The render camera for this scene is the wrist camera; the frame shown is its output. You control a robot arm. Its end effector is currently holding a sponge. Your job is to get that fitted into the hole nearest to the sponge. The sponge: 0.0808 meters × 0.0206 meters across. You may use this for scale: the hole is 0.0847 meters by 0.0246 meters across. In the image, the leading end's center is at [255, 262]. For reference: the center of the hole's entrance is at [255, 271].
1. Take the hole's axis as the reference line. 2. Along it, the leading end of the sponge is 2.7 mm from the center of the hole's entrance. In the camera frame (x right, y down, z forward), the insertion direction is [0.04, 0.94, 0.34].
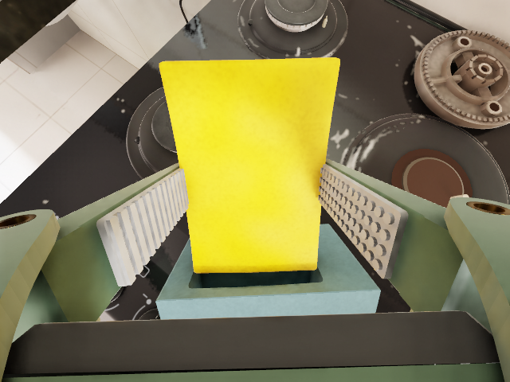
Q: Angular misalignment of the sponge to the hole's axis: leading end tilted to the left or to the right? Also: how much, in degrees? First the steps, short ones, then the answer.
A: Leading end at [255, 262]
50 mm back along its center line: [253, 195]
If it were straight, that would be at [252, 195]
The difference has a component of 1.3 px to the right
At about 1.66 px/mm, that's 1.3 / 1.66 = 0.8 mm
Its back end leans asin(0.8 / 50) = 1° that way, so its leading end points to the left
Answer: Left, 1 degree
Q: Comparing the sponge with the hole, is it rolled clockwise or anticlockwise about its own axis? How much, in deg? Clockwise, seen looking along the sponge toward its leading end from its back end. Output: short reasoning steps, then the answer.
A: Across its leading end, its midline runs from [197, 264] to [313, 261]
Matched to the hole, that would run from [197, 264] to [312, 260]
So it's rolled about 1° clockwise
Answer: Clockwise, 1 degree
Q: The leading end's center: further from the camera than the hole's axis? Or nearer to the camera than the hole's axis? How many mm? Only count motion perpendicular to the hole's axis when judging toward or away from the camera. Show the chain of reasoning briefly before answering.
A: Leading end at [255, 262], hole at [255, 271]
Gap along the axis ≈ 2.7 mm
Pushed straight in, it lands at [255, 266]
Its miss has a component of 5.6 px further from the camera
Scale that way ≈ 1.05 px/mm
Offset = 5.6 / 1.05 = 5.3 mm
Answer: Further, 5.3 mm
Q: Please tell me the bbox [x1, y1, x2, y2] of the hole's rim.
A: [186, 256, 325, 289]
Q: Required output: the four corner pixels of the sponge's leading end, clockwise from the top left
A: [201, 254], [309, 252], [317, 271], [193, 275]
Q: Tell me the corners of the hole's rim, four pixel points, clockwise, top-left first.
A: [197, 262], [312, 256], [325, 283], [186, 289]
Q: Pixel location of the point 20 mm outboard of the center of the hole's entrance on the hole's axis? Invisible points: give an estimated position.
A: [254, 246]
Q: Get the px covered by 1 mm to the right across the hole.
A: 1.5
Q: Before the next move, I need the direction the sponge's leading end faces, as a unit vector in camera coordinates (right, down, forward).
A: [0.02, 0.94, 0.34]
